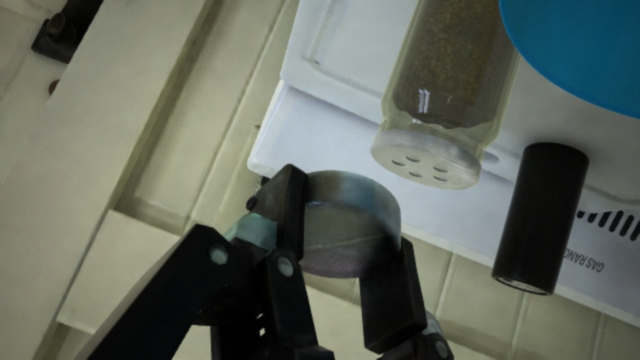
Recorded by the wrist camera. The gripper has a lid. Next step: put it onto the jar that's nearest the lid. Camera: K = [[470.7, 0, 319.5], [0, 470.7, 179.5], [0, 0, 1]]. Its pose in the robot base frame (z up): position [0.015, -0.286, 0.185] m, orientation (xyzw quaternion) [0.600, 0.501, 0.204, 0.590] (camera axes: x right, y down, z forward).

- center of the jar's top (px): [421, 169]
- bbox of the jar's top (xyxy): [369, 144, 477, 190]
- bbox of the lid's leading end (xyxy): [275, 168, 400, 247]
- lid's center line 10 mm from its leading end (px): [334, 235]
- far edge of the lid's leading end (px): [334, 247]
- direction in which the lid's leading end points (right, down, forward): [0.11, -0.74, 0.66]
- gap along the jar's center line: 23.5 mm
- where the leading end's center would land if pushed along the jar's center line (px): [358, 152]
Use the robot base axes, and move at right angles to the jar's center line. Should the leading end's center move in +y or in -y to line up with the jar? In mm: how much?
+y, 22.9 mm
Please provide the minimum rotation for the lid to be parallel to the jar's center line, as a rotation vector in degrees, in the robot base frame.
[23, 20, 0]
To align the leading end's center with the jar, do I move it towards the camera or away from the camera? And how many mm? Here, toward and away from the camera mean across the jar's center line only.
towards, 5.0 mm
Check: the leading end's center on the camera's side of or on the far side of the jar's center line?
far side
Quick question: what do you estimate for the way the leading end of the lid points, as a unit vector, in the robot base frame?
[0.33, -0.39, -0.86]
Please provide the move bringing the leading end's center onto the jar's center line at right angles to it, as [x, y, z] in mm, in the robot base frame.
[4.6, 22.9, 0.0]
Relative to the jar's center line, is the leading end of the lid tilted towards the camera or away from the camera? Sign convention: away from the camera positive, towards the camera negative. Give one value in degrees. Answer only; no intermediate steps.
28
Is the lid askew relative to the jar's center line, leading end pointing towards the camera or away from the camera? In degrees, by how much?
away, 28°
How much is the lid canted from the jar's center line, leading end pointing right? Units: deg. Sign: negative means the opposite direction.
-13
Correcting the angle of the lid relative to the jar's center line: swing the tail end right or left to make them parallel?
left
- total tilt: 31°
